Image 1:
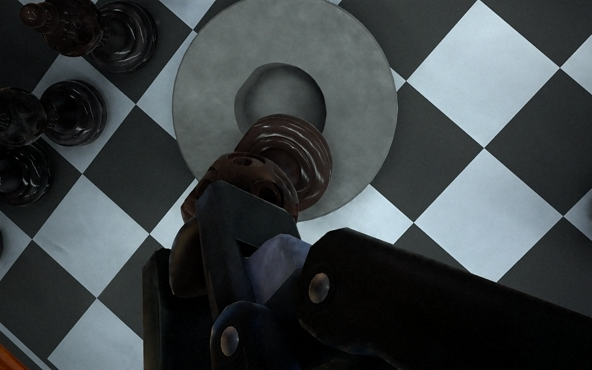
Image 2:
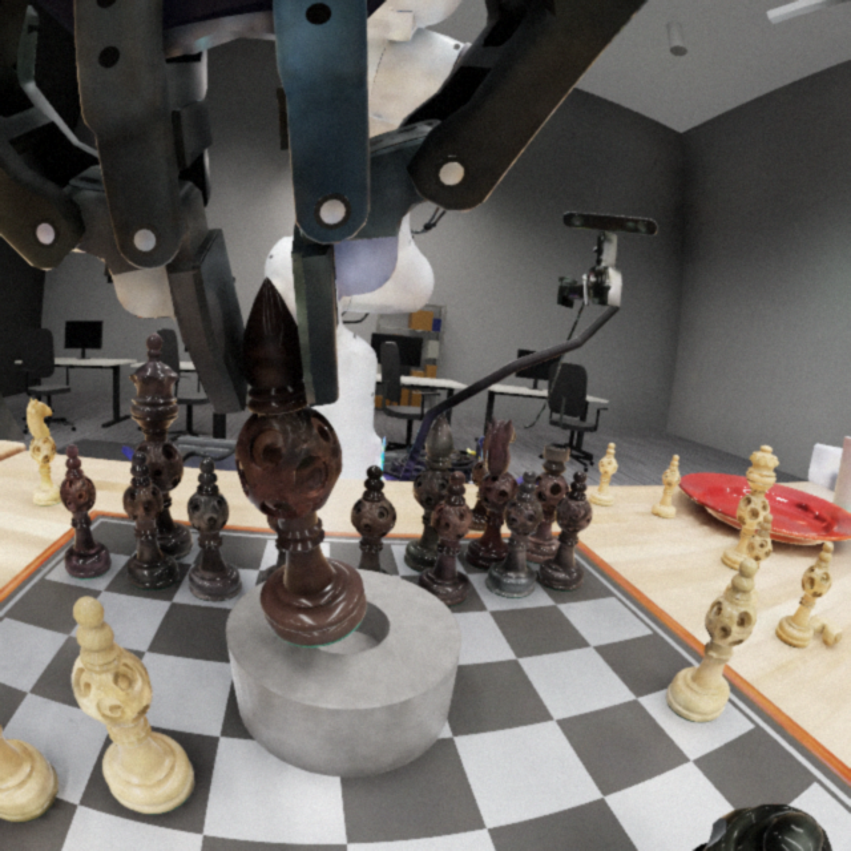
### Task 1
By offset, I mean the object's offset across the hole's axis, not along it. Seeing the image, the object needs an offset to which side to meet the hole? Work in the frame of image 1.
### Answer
The left

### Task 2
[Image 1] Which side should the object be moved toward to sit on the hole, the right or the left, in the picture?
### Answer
left

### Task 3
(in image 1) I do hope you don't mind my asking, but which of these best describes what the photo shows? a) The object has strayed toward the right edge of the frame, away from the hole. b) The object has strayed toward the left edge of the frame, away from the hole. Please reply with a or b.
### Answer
a

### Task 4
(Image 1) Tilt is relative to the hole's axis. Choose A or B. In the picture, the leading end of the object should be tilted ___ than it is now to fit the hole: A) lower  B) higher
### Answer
A

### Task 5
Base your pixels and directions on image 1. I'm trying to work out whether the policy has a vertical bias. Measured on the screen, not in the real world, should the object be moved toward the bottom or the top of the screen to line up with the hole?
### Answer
Top

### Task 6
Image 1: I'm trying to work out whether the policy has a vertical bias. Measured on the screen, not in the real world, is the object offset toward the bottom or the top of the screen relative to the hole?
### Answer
Bottom

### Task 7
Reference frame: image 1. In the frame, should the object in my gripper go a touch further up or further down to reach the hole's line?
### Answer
up

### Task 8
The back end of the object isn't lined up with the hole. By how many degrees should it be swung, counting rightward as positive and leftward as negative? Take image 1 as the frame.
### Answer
+2.0°
